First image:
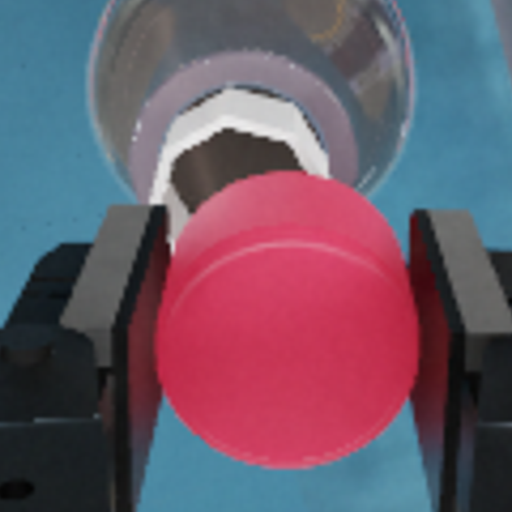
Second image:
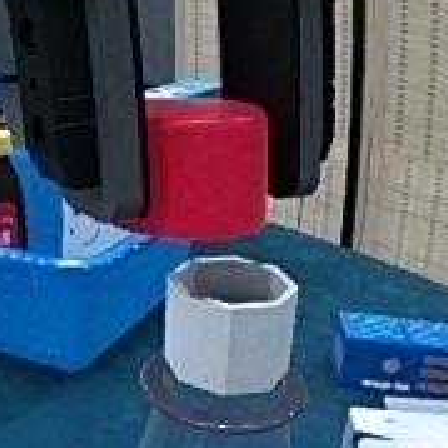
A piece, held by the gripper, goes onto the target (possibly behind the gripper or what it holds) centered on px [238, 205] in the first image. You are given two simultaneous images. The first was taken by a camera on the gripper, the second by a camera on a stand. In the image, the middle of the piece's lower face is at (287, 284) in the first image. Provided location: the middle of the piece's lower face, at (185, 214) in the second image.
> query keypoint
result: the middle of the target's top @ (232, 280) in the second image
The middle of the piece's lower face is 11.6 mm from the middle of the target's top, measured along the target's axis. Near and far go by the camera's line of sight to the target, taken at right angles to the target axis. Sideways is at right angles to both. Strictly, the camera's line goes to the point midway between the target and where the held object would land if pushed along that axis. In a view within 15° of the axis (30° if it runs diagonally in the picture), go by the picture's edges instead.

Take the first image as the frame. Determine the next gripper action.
Swing the piece's tail end 3° toward the viewer, pivoting on its leading end. Move the piece 0.007 m to the left and 0.007 m toward the viewer. Then guide it straight on.
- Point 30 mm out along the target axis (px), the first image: (229, 285)
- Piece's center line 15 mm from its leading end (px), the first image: (287, 336)
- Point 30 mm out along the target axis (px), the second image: (238, 121)
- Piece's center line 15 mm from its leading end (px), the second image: (183, 134)
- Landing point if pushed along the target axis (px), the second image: (184, 273)
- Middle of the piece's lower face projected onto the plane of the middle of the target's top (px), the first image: (287, 254)
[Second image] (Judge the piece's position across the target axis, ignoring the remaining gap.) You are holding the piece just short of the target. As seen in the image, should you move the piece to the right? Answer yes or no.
Yes
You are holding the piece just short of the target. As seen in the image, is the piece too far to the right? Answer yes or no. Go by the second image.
No
